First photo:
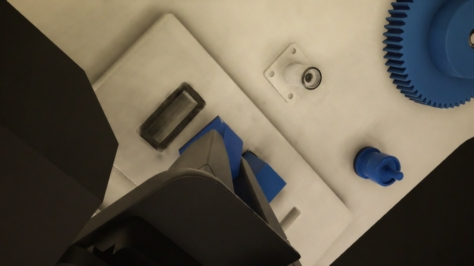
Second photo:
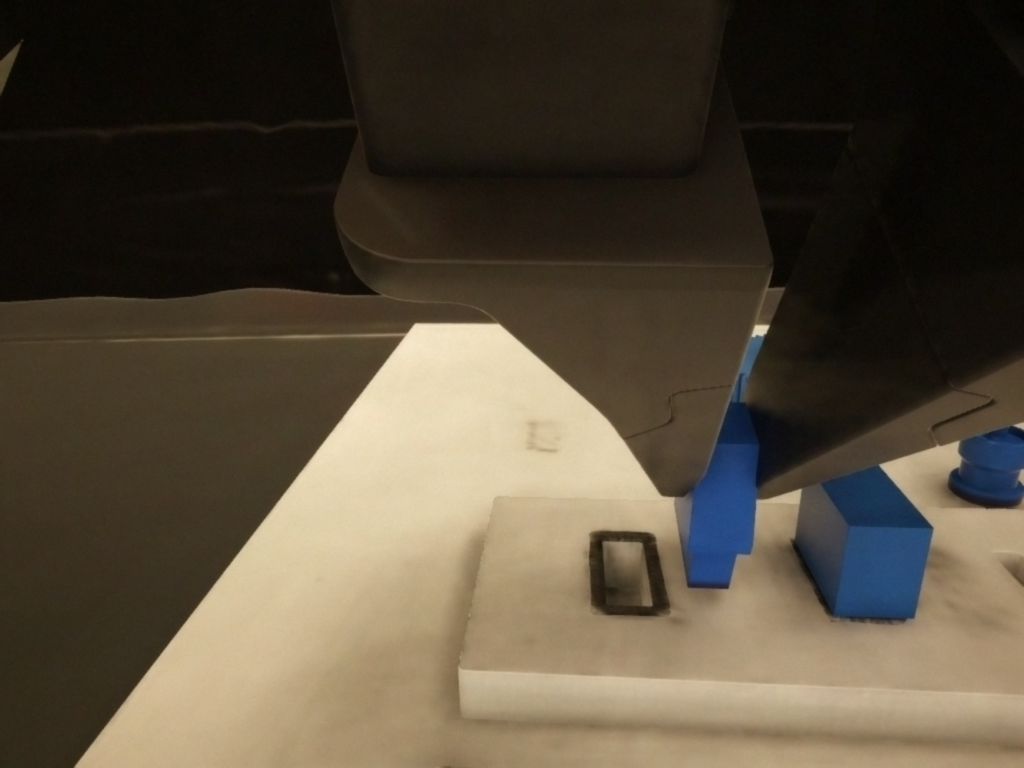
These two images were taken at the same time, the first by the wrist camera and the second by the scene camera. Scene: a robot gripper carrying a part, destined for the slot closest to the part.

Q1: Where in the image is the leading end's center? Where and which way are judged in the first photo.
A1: [204, 138]
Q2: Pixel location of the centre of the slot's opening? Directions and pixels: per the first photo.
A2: [172, 117]
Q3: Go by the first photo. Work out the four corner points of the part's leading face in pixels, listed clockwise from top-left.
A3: [178, 149], [218, 115], [230, 127], [190, 161]
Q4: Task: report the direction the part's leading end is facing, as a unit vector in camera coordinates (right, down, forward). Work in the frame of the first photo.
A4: [-0.21, -0.43, 0.88]
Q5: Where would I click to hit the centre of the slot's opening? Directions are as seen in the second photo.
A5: [625, 569]
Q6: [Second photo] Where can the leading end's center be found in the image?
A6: [699, 543]
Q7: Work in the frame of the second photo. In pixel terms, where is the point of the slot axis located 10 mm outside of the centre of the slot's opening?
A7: [628, 518]
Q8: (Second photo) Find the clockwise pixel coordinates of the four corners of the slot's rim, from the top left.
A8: [601, 537], [643, 538], [654, 606], [605, 605]
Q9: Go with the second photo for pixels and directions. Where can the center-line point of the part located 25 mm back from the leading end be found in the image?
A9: [721, 430]
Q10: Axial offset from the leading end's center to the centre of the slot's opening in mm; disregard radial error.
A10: 4.1 mm
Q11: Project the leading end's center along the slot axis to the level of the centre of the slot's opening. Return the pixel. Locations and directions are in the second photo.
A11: [697, 564]
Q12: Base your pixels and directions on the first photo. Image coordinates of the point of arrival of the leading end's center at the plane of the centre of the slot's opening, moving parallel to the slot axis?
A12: [200, 135]
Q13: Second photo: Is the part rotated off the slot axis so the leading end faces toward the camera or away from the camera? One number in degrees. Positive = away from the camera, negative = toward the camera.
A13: +15.7
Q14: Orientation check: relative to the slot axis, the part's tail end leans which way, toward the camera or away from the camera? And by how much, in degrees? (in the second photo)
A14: Toward, 15.7°
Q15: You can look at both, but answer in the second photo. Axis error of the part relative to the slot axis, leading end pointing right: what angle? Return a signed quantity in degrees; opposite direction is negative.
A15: -3.2
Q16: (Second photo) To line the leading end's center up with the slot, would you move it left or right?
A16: Left
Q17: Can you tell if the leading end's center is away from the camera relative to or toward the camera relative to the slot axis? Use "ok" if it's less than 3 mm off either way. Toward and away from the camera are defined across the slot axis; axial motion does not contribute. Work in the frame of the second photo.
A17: Away
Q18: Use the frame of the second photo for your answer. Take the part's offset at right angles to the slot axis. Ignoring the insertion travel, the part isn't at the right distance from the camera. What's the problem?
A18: It's too far from the camera.
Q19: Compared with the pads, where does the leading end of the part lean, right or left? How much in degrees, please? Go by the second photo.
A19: Right, 0.4°
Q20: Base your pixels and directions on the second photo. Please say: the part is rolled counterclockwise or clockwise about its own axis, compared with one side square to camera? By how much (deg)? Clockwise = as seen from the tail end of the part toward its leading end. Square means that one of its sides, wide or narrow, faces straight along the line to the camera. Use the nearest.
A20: Counterclockwise, 16.2°
